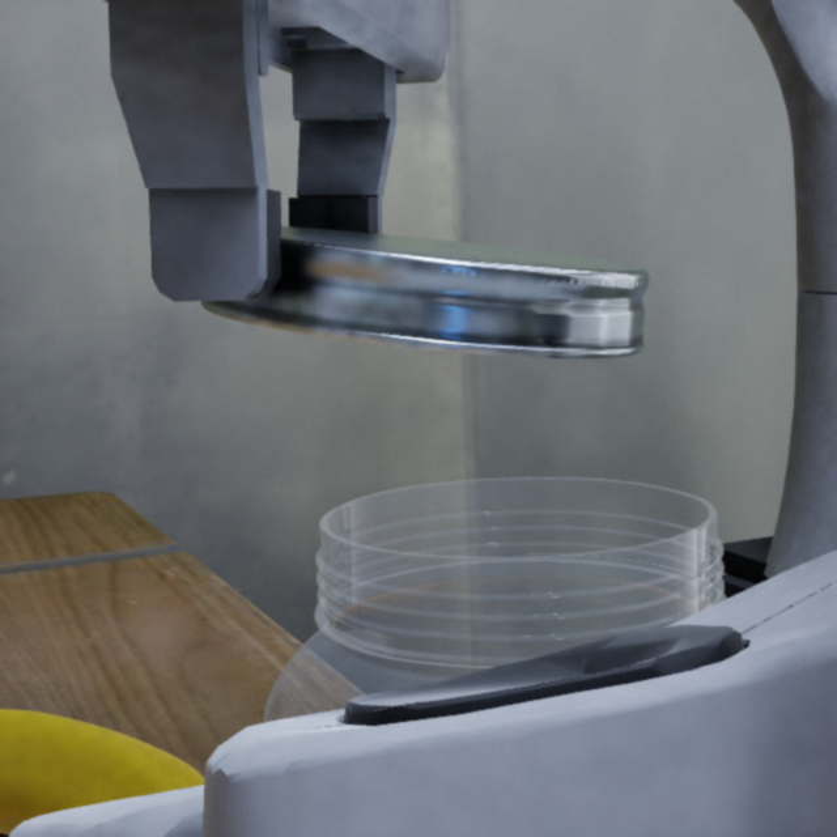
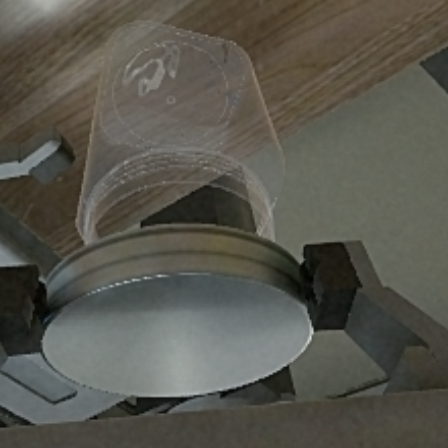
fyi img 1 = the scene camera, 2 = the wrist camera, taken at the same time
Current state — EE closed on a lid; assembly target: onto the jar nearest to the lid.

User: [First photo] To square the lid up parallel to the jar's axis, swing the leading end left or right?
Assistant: Right

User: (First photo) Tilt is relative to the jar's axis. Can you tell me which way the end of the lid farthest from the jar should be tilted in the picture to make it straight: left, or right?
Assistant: Left

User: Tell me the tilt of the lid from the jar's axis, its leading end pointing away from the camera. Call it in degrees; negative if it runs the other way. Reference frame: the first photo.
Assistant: 1

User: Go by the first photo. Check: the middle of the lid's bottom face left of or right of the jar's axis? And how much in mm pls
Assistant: Left, 16.7 mm

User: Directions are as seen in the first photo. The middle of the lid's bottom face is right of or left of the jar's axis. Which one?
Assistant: Left
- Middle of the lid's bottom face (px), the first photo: (422, 325)
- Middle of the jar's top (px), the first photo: (516, 512)
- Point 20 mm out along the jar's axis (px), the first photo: (513, 409)
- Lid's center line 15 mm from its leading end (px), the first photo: (430, 246)
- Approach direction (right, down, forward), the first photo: [0.04, 0.99, 0.14]
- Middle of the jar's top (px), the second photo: (181, 254)
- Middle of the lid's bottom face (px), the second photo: (175, 304)
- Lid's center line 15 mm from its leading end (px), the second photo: (178, 348)
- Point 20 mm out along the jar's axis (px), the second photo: (183, 294)
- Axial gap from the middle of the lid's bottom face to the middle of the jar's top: 36.8 mm
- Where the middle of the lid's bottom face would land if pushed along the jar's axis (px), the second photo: (172, 225)
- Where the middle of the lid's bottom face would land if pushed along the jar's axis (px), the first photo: (429, 515)

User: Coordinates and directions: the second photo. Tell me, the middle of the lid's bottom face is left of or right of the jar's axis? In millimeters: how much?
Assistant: Left, 2.9 mm
